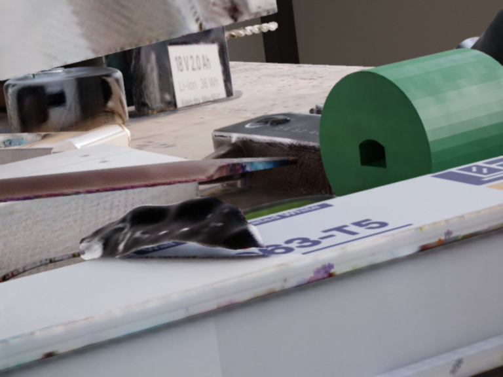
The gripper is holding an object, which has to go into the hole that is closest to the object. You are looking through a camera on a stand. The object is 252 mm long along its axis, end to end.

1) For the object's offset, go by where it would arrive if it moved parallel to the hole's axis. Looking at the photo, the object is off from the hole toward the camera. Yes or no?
No
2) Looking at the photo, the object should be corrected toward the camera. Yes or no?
Yes
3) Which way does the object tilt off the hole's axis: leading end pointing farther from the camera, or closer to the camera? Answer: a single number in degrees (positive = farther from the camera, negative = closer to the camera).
+2
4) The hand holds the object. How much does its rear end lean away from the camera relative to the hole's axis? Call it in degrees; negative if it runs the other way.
-2
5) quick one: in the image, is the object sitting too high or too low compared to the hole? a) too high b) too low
a
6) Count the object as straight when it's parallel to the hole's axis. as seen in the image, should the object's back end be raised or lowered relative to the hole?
it should be lowered.
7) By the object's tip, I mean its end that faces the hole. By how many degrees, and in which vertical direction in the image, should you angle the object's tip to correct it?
8° up
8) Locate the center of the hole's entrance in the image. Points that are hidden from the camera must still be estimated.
(372,153)
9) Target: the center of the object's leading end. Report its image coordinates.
(295,160)
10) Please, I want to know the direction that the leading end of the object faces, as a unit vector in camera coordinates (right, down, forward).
[0.79, -0.08, 0.61]
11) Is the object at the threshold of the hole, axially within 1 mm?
no
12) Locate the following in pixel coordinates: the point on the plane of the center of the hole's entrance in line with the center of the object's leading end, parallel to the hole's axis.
(356,144)
